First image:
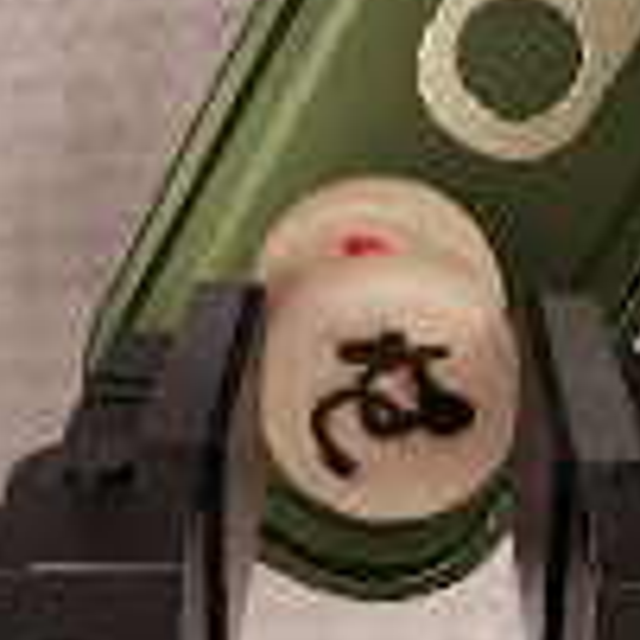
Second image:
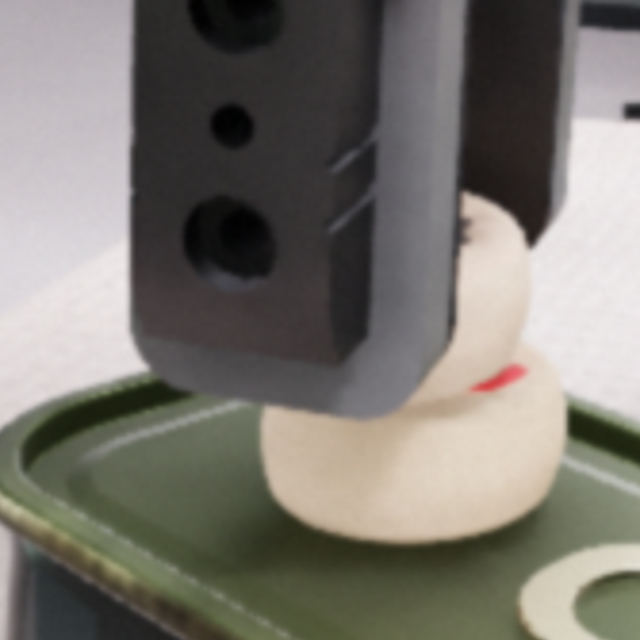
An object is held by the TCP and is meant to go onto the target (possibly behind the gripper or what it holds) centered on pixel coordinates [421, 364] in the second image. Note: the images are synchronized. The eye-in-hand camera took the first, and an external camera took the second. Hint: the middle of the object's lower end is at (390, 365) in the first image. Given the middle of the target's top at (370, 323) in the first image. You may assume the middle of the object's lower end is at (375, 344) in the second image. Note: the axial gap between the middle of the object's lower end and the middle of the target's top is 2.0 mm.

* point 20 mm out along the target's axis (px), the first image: (341, 411)
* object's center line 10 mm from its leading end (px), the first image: (389, 408)
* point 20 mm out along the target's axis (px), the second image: (439, 128)
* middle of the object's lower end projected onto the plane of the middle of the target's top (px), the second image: (373, 368)
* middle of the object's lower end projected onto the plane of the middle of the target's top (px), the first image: (392, 357)
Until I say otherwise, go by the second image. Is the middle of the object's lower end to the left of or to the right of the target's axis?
left
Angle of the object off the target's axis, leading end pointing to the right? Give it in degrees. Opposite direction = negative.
+0.8
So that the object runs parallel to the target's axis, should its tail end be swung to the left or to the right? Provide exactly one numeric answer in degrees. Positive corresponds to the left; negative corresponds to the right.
-0.8
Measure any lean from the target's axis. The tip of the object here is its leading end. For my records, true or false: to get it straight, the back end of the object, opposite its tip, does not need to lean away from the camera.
False
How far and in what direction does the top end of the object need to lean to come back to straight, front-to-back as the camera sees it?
6.2° away from the camera
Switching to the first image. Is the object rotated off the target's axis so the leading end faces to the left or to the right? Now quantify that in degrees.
left, 5.6°
